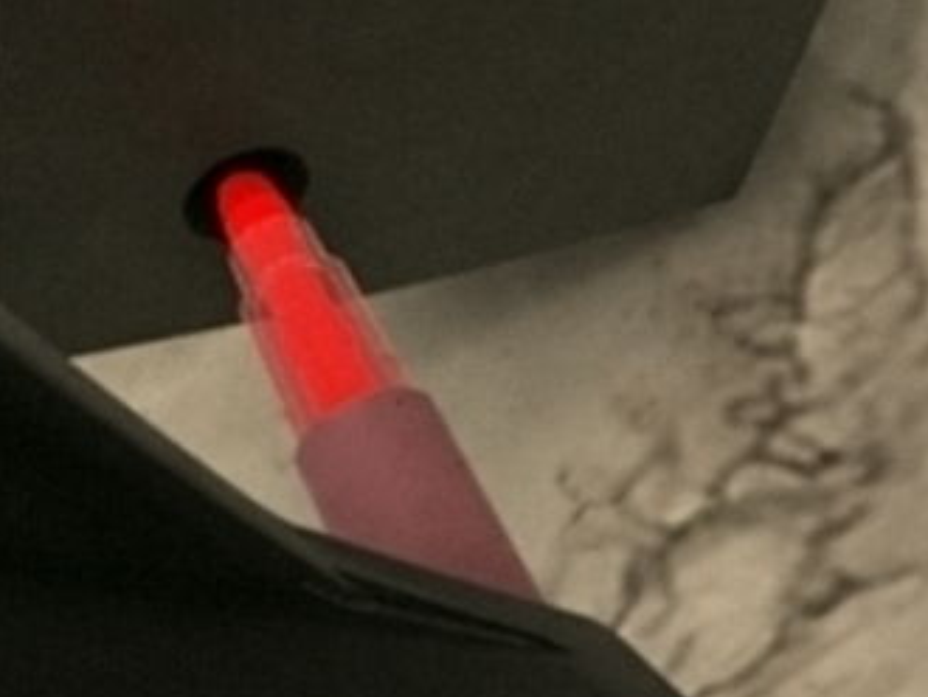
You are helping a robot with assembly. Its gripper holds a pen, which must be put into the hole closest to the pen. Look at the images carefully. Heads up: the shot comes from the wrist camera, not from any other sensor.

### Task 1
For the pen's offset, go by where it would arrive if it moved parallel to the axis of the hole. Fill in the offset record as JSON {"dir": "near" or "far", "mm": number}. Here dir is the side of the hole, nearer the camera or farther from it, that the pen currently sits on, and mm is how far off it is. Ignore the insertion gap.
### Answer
{"dir": "near", "mm": 6}
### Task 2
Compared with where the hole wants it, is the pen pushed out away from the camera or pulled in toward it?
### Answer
Pulled in
